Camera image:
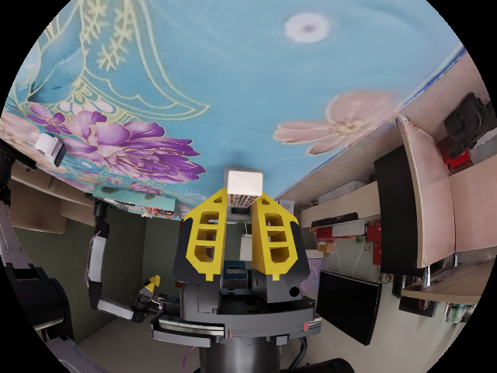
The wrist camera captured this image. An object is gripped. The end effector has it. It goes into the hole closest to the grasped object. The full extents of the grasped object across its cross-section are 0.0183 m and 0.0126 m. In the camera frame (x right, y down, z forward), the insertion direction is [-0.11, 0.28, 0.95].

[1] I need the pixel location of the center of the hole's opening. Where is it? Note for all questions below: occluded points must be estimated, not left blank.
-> (242, 206)
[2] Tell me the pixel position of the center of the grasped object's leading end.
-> (238, 201)
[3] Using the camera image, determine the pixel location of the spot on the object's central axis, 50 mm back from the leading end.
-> (241, 192)
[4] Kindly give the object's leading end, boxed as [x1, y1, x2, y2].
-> [228, 194, 248, 208]
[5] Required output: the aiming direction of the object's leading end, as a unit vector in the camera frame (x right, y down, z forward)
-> [-0.10, 0.20, 0.98]
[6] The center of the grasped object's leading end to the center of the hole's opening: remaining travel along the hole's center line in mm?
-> Can't tell exactly from nearly end-on: roughly 1 to 20 mm. A look from the side would settle it.
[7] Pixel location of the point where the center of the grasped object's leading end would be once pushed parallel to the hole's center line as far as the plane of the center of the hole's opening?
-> (238, 202)
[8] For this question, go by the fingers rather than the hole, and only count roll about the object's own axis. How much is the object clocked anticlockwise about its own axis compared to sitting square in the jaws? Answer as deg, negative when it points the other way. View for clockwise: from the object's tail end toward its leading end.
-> -2
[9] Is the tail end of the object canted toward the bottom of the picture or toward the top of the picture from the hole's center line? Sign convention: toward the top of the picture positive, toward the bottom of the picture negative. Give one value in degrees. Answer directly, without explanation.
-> -5
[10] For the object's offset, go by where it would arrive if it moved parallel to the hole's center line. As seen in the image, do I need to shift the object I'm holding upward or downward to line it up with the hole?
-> downward
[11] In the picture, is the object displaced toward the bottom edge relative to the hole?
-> No
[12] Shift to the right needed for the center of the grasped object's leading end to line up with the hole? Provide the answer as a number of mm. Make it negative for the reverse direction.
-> 4
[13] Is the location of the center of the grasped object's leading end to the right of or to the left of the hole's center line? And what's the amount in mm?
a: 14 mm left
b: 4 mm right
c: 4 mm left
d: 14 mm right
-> c
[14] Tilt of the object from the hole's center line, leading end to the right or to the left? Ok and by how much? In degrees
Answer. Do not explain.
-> Right, 1°
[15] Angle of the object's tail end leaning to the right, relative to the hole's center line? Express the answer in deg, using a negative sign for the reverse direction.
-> -1
